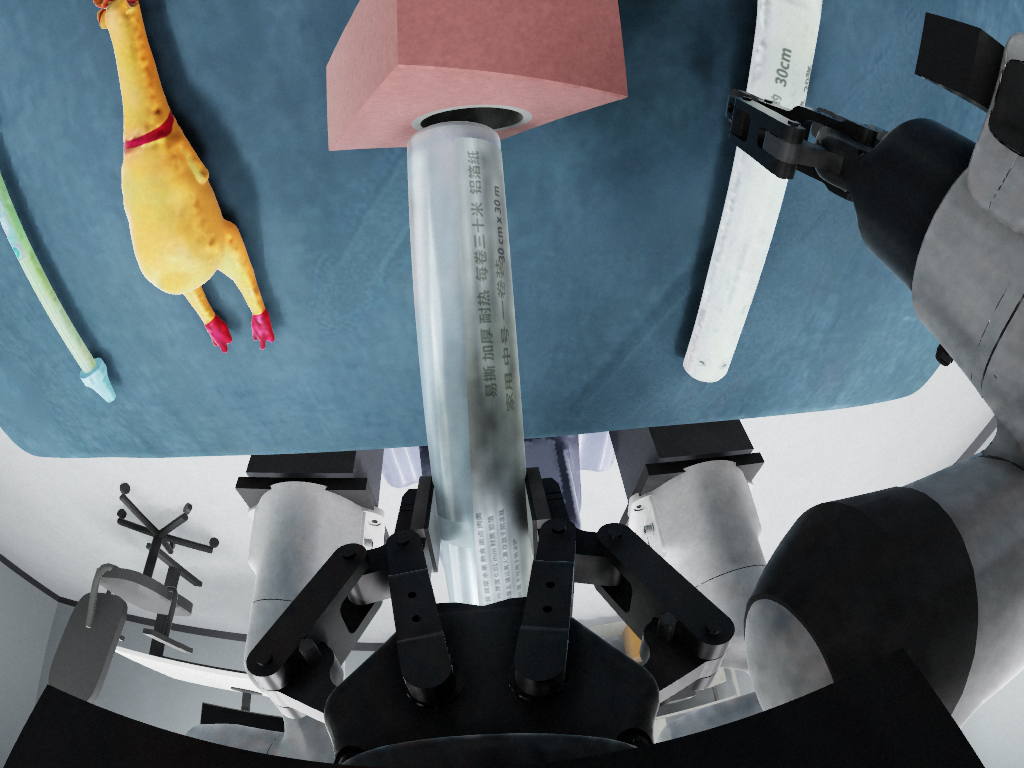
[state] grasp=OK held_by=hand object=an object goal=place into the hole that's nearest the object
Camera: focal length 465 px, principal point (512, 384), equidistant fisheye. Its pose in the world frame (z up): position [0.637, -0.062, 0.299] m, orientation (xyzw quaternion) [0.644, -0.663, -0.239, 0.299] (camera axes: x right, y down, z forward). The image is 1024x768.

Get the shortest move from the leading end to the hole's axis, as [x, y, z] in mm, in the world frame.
[1.7, -8.1, 3.0]
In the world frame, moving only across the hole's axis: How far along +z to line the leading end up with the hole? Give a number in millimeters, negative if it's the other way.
3.0
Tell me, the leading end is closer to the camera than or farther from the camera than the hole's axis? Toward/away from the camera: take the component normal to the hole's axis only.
farther
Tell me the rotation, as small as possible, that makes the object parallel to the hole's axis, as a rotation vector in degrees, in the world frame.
[0, -13, 0]
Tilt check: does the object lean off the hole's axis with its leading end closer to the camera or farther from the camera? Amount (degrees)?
farther, 13 degrees
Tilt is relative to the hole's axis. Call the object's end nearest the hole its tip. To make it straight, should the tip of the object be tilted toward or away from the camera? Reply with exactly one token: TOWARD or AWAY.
TOWARD
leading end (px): (453, 139)
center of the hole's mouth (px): (472, 120)
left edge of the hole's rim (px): (420, 125)
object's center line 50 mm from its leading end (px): (460, 253)
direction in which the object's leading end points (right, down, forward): [-0.08, -0.99, -0.10]
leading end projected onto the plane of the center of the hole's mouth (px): (452, 124)
